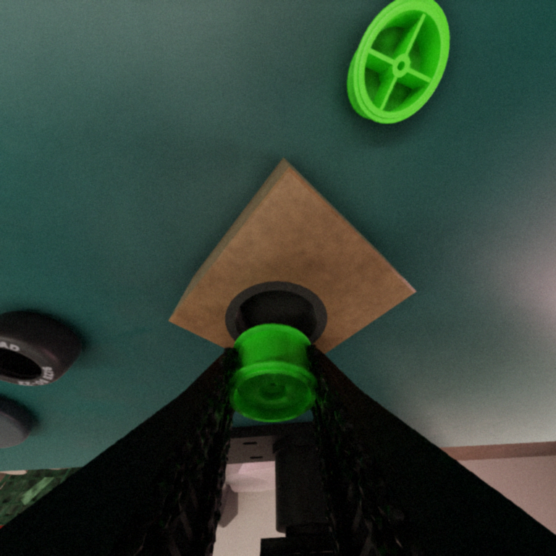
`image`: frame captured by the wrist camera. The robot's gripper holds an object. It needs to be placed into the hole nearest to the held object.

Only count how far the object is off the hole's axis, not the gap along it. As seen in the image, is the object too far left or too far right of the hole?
Too far left
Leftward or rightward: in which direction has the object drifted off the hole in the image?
Leftward
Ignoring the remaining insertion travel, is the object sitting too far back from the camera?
Yes.
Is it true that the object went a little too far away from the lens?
Yes
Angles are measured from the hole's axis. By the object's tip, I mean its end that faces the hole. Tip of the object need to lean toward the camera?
Yes
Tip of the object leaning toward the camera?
No
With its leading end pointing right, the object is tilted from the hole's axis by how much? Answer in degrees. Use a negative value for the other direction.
-0.1
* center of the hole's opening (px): (276, 323)
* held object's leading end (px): (272, 350)
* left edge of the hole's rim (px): (235, 323)
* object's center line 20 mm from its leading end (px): (272, 394)
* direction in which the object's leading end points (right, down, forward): [-0.03, -0.49, 0.87]
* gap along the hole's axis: 6.1 mm
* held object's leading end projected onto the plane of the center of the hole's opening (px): (272, 339)
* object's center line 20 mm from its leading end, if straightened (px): (272, 396)
